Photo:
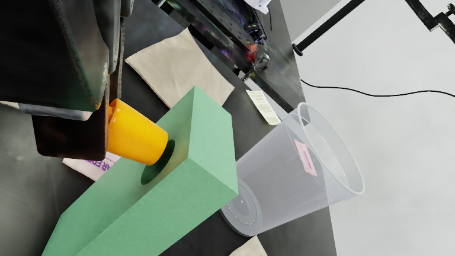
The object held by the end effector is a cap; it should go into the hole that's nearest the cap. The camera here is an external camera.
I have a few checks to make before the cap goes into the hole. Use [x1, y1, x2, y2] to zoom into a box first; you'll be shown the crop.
[100, 70, 250, 220]
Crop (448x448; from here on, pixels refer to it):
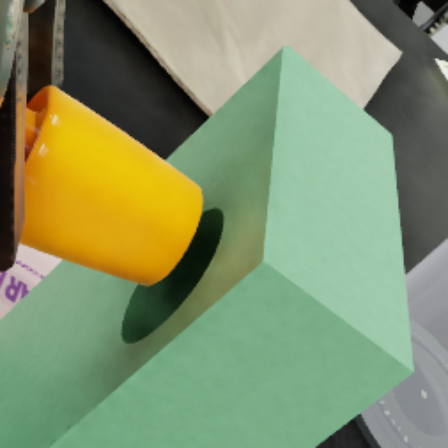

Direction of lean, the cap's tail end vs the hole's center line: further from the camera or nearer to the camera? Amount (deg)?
4° nearer

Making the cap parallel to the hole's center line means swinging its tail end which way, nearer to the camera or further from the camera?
further

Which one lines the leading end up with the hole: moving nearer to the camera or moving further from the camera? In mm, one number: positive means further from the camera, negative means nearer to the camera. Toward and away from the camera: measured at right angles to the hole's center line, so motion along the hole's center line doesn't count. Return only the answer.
0.8

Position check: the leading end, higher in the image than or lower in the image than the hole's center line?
higher

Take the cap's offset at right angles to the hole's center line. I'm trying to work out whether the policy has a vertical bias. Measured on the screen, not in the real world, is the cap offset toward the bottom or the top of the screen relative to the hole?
Top

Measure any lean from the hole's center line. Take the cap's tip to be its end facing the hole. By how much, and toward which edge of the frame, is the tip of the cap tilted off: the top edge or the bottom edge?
8° toward the top edge

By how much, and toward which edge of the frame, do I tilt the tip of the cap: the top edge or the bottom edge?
8° toward the bottom edge

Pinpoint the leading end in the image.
(172,235)

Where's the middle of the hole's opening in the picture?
(172,274)

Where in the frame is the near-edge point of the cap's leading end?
(190,247)

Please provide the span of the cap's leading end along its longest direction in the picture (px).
116

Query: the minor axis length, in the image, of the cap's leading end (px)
41

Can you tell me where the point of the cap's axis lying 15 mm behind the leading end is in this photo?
(72,183)

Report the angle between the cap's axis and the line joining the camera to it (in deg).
69

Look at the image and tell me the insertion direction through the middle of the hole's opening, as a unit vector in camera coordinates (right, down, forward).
[0.70, 0.59, 0.40]

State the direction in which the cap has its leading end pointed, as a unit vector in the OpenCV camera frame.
[0.74, 0.46, 0.48]

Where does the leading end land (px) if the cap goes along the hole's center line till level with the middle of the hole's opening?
(192,250)

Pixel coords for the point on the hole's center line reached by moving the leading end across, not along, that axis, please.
(152,259)

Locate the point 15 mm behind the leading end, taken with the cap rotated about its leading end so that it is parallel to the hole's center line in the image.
(79,168)
